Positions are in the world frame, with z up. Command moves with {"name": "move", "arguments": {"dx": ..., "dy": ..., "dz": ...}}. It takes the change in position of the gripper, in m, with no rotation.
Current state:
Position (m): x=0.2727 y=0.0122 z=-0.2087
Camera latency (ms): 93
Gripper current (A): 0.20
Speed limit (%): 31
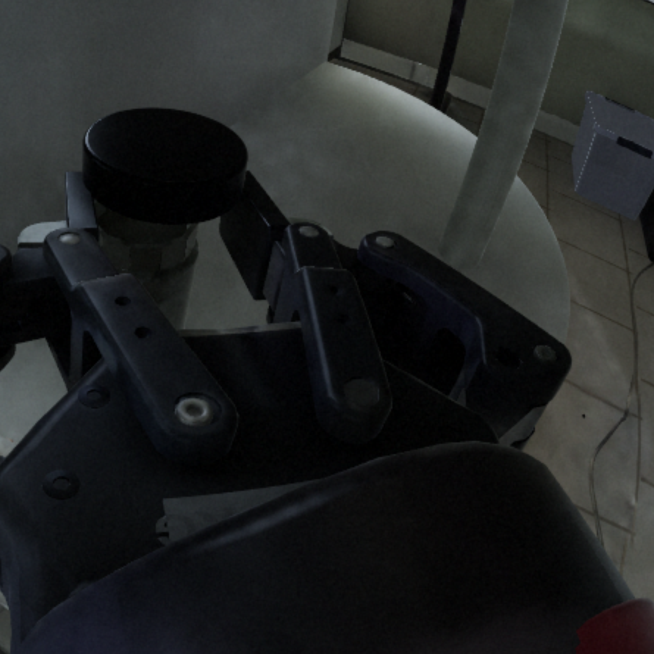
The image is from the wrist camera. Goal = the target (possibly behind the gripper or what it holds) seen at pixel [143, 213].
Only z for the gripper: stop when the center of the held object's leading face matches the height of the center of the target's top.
{"name": "move", "arguments": {"dx": 0.0000, "dy": 0.0000, "dz": -0.0319}}
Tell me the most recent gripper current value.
0.20 A
